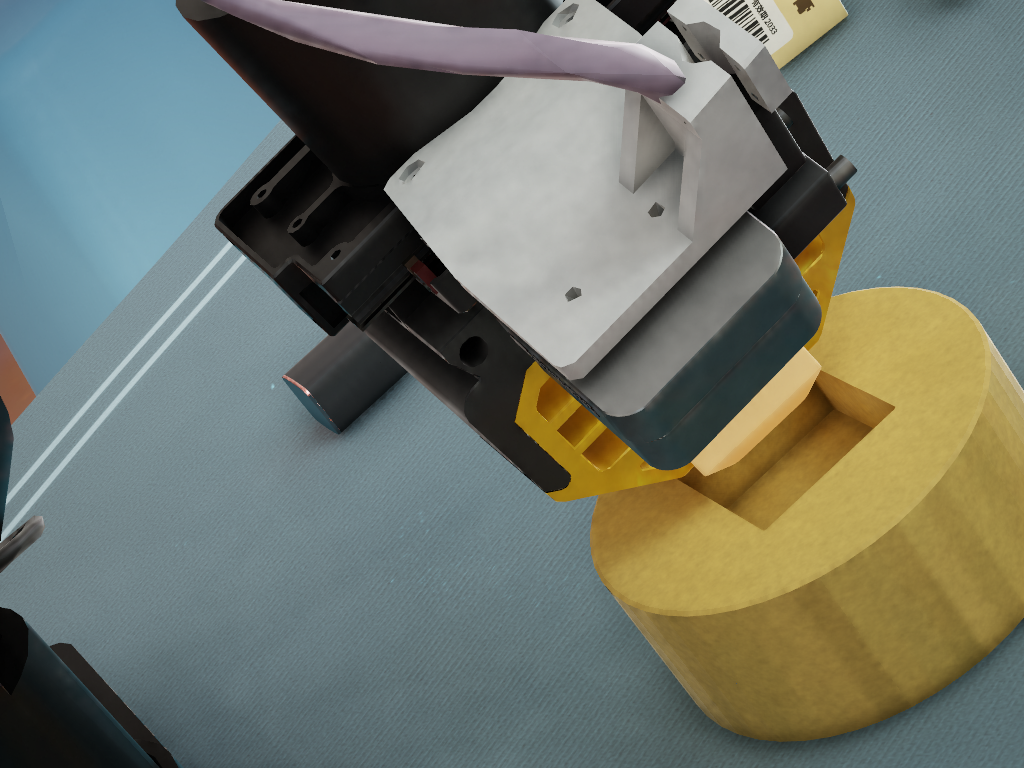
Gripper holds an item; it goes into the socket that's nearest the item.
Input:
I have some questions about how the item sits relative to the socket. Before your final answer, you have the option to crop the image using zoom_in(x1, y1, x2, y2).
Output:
zoom_in(540, 240, 930, 630)
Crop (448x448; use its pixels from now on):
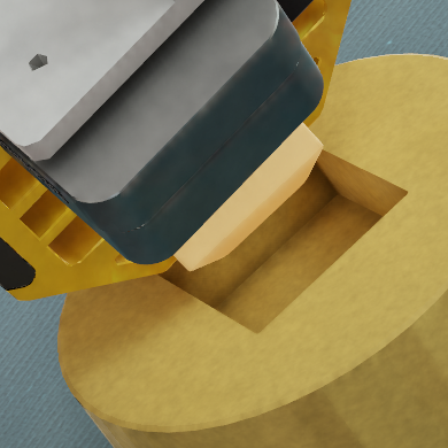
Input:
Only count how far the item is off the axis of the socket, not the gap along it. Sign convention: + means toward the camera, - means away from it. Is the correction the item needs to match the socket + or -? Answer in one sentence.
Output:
The correction is +.
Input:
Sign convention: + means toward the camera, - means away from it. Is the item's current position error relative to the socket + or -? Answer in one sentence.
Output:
The error is -.
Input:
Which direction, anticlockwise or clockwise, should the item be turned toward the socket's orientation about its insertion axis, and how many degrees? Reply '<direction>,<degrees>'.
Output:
anticlockwise,11
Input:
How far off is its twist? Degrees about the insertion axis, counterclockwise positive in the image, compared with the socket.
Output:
-11
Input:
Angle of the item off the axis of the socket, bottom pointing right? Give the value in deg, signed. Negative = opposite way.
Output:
7
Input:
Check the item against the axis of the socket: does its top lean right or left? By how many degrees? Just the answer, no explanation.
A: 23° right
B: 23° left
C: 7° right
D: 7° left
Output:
D
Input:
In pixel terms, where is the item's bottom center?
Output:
(241, 192)
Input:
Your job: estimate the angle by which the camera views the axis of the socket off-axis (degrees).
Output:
58
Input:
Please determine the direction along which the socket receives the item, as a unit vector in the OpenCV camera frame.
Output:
[0.53, 0.70, 0.47]
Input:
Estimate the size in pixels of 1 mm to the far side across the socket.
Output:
3.0
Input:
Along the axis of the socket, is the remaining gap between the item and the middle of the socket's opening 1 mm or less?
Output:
no
